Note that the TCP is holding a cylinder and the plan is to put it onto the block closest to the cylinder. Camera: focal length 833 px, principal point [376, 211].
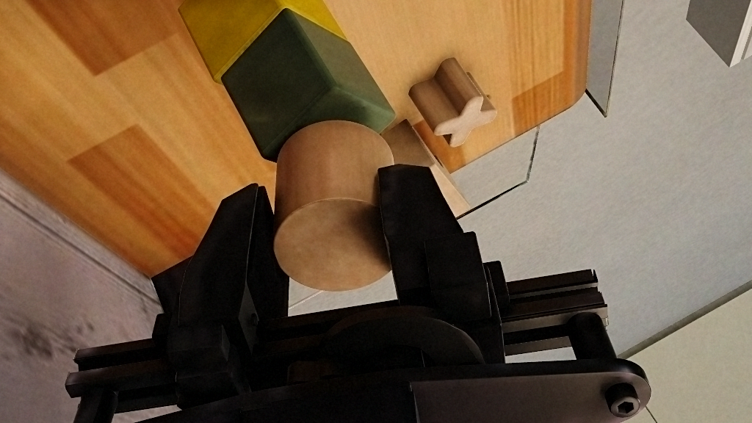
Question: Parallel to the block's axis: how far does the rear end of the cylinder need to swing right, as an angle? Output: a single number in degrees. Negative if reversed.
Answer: +17

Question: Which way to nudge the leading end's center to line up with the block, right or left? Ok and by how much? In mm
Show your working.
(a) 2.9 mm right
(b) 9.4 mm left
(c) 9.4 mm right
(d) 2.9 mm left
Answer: Leading end at [335, 167], block at [332, 138]
Gap along the axis ≈ 8.0 mm
Pushed straight on, it lands at [321, 142]
Its miss has a component of 11.7 px left
Scale that way ≈ 4.03 px/mm
Offset = 11.7 / 4.03 = 2.9 mm
Answer: a

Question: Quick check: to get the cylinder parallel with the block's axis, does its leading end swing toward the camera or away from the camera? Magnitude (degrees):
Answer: toward, 24°

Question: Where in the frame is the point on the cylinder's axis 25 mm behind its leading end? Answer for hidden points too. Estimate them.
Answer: [338, 237]

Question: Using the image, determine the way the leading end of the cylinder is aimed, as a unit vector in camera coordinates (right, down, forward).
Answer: [-0.06, -0.66, 0.75]

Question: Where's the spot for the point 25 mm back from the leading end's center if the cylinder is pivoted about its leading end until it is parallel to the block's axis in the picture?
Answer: [381, 248]

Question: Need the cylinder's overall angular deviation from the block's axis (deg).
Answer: 29°
